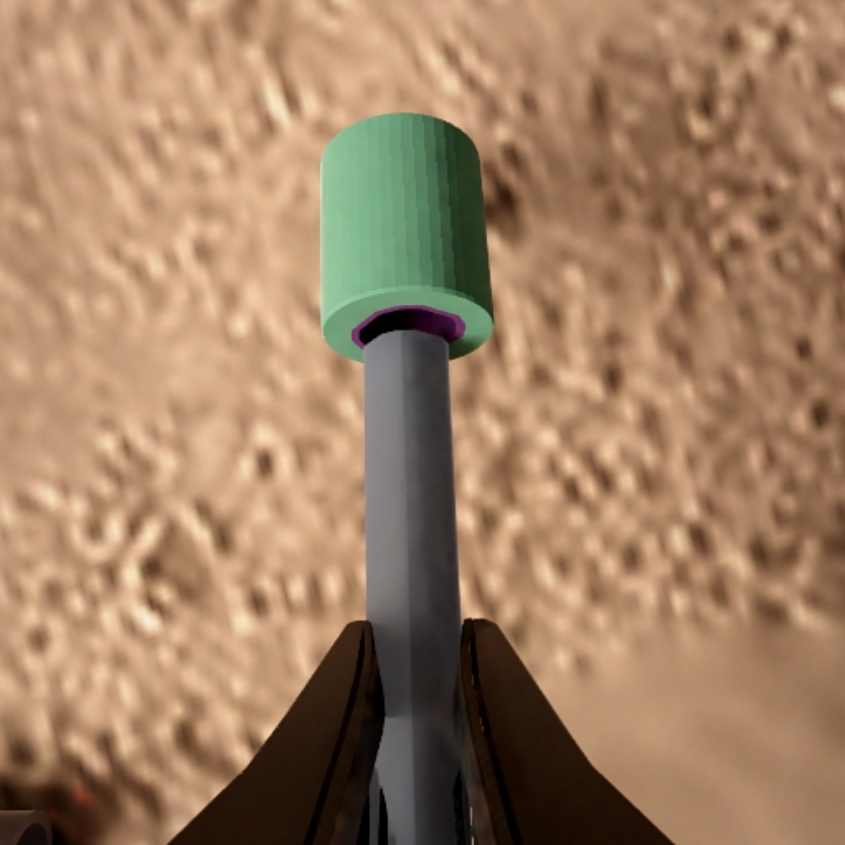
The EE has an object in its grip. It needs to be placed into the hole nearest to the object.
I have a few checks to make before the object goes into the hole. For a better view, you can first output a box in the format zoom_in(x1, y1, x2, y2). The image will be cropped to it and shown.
zoom_in(170, 300, 540, 670)
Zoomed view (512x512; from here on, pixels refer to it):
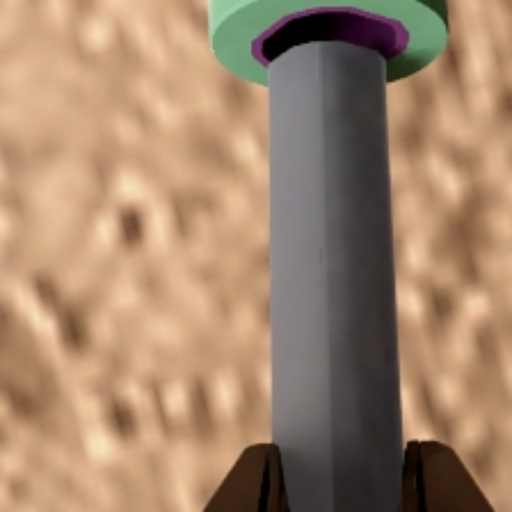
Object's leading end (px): (326, 67)
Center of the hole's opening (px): (330, 45)
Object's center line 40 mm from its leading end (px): (337, 457)
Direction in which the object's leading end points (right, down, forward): [-0.03, -0.95, 0.32]
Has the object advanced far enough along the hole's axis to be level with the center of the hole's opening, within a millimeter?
Yes
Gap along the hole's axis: 0.5 mm
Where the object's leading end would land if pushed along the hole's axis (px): (326, 62)
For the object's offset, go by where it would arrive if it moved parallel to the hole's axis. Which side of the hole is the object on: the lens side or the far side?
the far side
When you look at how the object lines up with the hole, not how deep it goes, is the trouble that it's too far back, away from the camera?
Yes
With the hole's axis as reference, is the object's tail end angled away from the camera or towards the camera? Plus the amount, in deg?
Away, 1°
